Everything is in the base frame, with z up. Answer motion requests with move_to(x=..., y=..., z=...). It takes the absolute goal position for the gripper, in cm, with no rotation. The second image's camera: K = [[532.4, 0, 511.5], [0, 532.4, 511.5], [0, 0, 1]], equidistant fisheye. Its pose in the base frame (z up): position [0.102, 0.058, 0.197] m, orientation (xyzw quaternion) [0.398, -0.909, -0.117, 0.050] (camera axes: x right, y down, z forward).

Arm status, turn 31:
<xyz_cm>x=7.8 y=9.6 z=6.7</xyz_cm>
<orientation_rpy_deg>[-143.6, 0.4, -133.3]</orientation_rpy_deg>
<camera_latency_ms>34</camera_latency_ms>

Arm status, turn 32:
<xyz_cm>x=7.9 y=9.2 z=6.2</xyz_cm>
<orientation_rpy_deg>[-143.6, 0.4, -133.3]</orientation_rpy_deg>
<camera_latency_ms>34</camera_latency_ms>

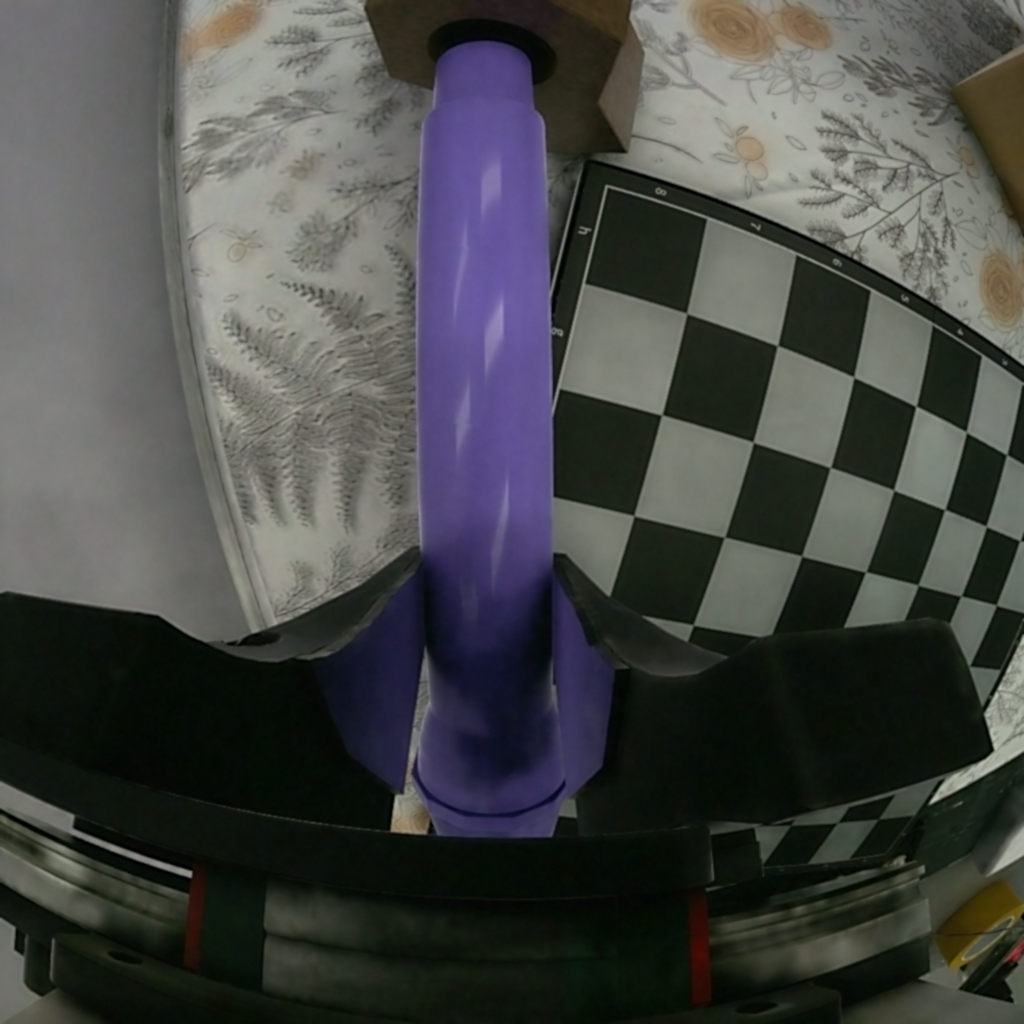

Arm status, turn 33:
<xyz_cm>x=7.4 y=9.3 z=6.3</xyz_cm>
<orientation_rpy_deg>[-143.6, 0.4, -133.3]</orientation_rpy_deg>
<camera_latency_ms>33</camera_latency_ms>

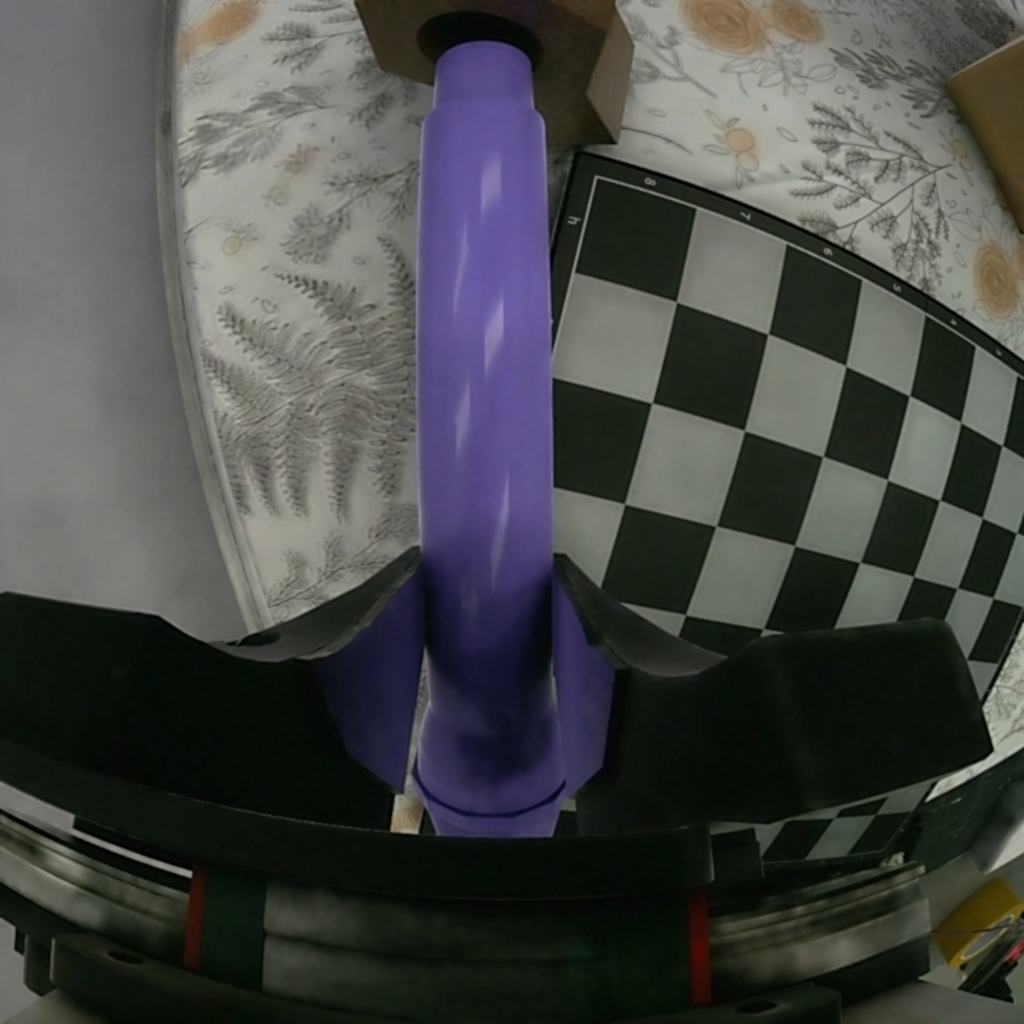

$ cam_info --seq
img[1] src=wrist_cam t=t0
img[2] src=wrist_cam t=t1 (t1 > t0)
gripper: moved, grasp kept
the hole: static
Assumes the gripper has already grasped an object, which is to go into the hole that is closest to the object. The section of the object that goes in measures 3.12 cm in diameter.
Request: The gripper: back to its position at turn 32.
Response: move_to(x=7.9, y=9.2, z=6.2)
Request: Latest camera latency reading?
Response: 33 ms
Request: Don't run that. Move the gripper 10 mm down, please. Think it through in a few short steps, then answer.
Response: Now at x=7.4 y=9.3 z=6.3
Move by x=0.0 y=0.0 z=-1.0
x: 7.4 + 0.0 = 7.4
y: 9.3 + 0.0 = 9.3
z: 6.3 - 1.0 = 5.3
Final answer: move_to(x=7.4, y=9.3, z=5.3)
